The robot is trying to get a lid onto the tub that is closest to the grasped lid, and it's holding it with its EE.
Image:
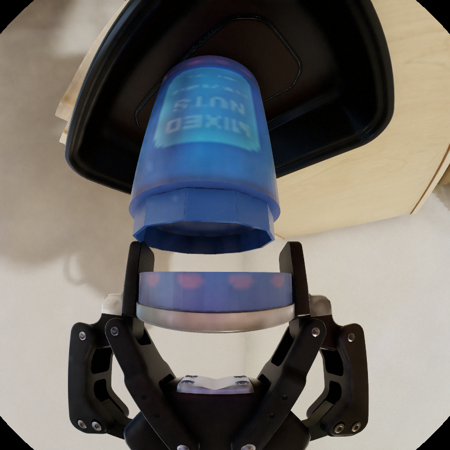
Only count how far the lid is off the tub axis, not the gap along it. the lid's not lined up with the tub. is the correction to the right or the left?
to the left
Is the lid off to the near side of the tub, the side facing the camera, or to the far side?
far
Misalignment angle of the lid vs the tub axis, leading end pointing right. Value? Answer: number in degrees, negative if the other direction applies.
1
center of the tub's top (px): [204, 243]
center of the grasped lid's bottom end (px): [215, 277]
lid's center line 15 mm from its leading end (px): [215, 307]
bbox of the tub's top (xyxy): [133, 221, 273, 254]
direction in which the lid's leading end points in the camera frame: [0.00, -0.95, 0.30]
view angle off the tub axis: 78 deg
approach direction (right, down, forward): [-0.01, -0.95, 0.30]
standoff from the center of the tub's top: 15.6 mm
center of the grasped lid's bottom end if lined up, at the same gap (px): [203, 276]
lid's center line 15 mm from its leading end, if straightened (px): [215, 307]
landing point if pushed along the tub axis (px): [215, 246]
